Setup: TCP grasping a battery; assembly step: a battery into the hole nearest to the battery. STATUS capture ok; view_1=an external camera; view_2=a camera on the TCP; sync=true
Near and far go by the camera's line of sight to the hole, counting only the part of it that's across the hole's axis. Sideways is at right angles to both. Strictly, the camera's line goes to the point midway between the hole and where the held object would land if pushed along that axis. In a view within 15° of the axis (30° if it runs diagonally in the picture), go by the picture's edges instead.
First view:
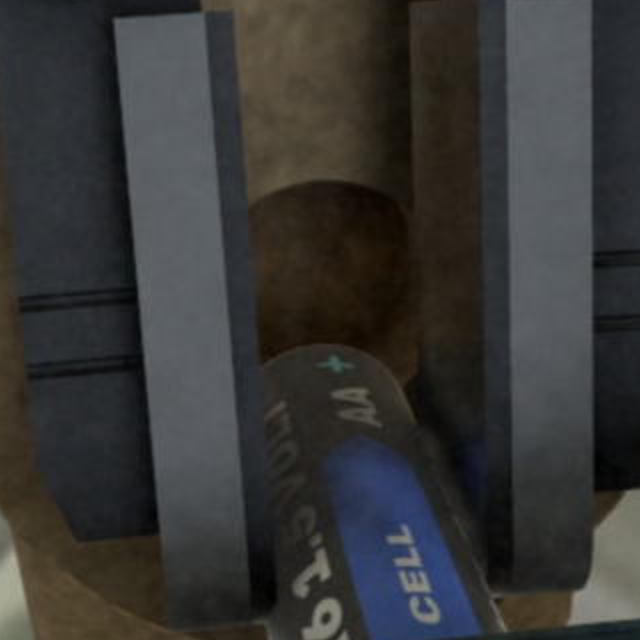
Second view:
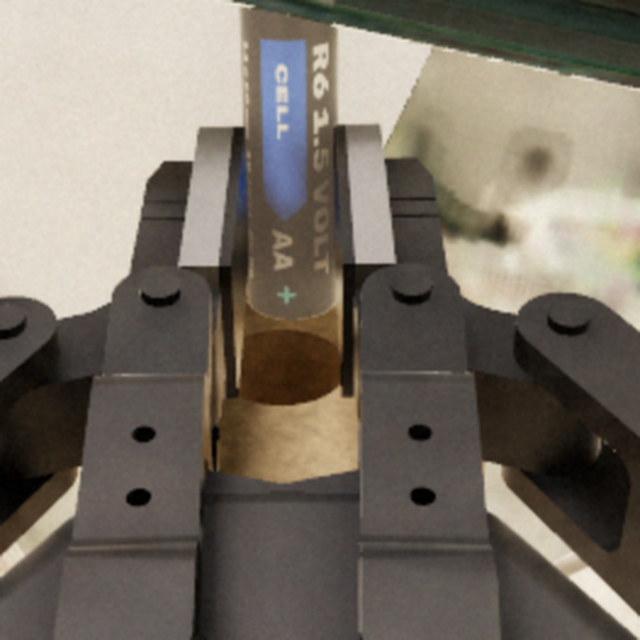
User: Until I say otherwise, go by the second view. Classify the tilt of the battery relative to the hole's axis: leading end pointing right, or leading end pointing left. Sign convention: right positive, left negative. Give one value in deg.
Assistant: 0.5
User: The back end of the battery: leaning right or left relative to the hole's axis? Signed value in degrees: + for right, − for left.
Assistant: -0.5
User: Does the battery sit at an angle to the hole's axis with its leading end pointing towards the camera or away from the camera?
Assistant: towards
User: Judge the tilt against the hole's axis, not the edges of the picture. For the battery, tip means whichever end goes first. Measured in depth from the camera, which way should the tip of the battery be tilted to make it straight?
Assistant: Away from the camera
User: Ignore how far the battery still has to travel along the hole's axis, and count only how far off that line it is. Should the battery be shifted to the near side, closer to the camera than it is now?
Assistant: Yes
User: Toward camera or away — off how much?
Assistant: 8 mm away from the camera.
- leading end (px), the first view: x=317, y=418
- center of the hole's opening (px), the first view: x=324, y=301
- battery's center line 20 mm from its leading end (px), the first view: x=356, y=545
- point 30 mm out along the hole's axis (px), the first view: x=381, y=416
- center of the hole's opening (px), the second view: x=282, y=366
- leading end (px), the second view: x=292, y=307
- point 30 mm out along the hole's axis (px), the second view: x=280, y=192
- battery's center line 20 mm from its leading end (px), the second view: x=291, y=186
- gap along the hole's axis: 6 mm
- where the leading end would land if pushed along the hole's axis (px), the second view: x=292, y=336
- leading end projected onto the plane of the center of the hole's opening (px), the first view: x=310, y=397
